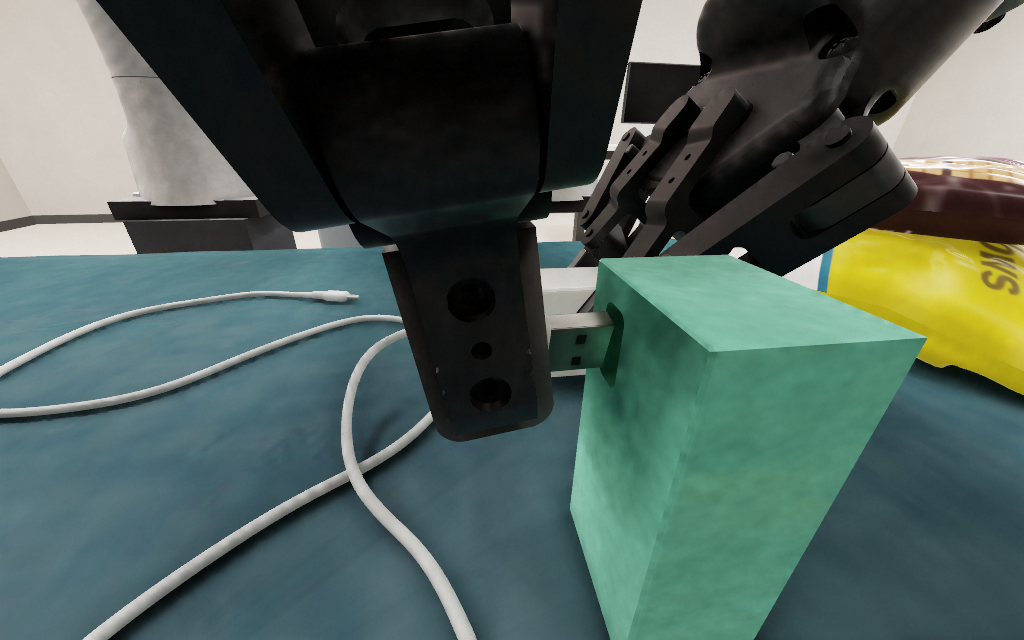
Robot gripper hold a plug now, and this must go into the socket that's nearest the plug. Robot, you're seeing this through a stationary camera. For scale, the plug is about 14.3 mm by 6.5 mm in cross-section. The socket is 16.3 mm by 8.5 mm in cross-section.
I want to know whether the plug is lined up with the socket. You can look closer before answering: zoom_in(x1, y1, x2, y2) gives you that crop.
zoom_in(490, 260, 660, 430)
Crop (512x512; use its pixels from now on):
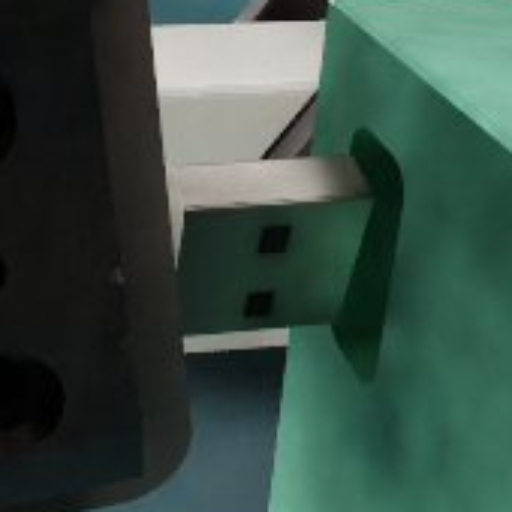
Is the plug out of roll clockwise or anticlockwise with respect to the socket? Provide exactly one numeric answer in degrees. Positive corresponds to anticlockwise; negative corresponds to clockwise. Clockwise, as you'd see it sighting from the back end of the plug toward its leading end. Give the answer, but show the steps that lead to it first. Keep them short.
Across its leading end, its midline runs from (331, 218) to (353, 265)
Matched to the socket, that would run from (329, 225) to (355, 258)
So it's rolled about 15° clockwise
=> -15
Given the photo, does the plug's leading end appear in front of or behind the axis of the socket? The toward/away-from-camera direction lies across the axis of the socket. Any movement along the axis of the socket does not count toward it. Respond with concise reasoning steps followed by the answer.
Leading end at (342, 241), socket at (363, 257)
Gap along the axis ≈ 0.3 mm
Pushed straight in, it lands at (346, 241)
Its miss has a component of 15.3 px away from the viewer
Scale that way ≈ 5.81 px/mm
Offset = 15.3 / 5.81 = 2.6 mm
=> behind
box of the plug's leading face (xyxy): [314, 150, 374, 326]
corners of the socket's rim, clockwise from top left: (354, 114), (408, 170), (371, 400), (326, 327)
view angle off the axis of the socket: 68°
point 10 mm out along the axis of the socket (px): (211, 266)
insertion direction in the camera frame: [0.99, -0.05, 0.13]
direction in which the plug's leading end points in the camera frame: [0.99, -0.07, 0.14]
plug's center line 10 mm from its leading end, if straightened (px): (196, 250)
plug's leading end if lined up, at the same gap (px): (358, 257)
